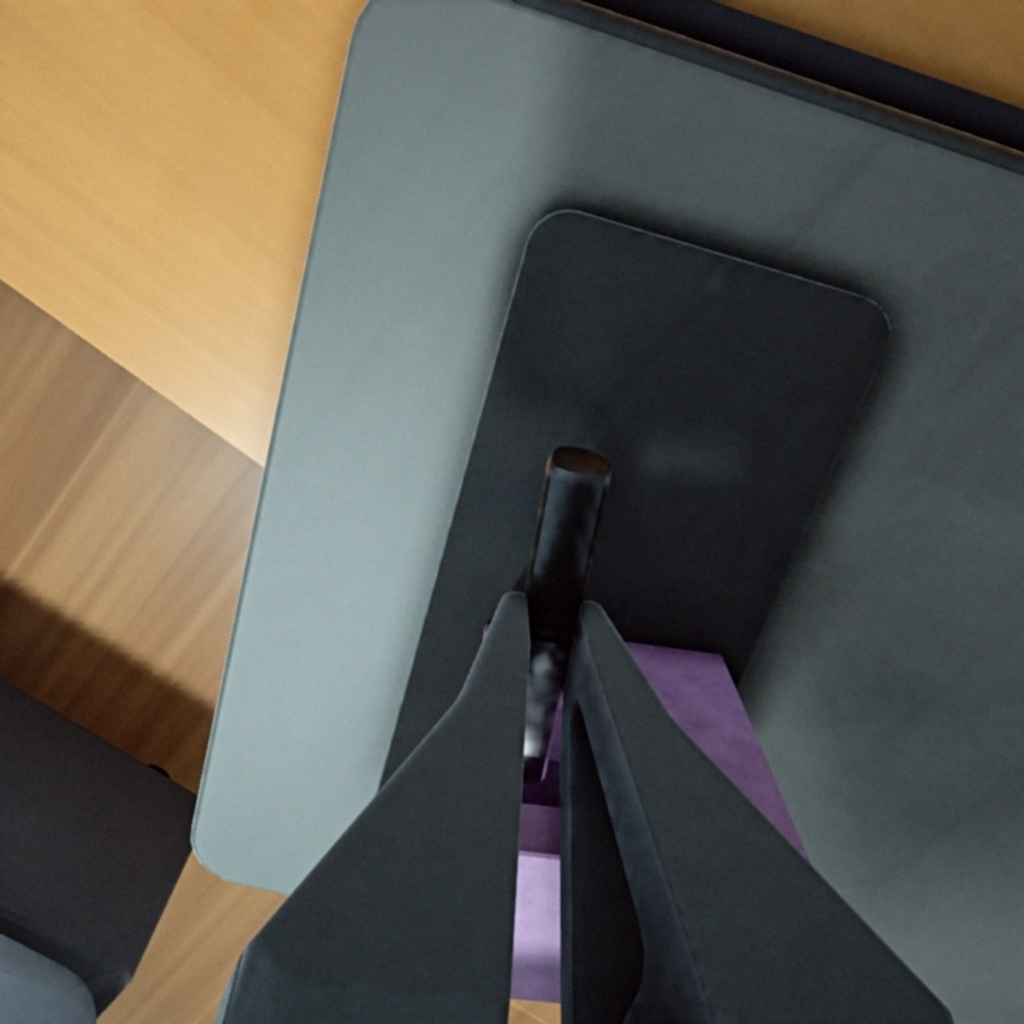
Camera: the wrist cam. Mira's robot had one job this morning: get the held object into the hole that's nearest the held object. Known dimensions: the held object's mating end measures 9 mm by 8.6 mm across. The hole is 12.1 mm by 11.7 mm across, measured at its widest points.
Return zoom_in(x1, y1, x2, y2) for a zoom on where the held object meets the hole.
zoom_in(390, 560, 680, 850)
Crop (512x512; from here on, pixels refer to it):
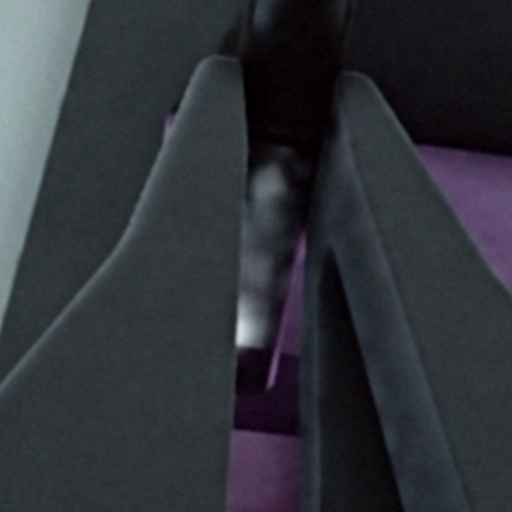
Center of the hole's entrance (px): (263, 390)
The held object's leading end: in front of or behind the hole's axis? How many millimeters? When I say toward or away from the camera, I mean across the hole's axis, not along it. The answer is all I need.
1.5 mm behind
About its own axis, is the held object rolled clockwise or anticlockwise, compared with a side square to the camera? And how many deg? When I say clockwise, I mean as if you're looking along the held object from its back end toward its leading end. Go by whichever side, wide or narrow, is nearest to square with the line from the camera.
2° anticlockwise
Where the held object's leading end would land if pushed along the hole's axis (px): (229, 373)
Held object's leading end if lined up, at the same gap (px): (265, 380)
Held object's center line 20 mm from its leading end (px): (260, 211)
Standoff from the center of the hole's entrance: 1.2 mm
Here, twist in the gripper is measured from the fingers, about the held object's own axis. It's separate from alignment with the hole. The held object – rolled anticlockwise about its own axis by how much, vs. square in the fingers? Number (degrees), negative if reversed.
-6
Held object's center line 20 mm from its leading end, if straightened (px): (262, 191)
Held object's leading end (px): (231, 363)
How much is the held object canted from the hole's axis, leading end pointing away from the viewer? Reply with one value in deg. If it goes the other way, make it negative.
9
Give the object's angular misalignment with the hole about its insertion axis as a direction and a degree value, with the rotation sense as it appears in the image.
clockwise 6 deg
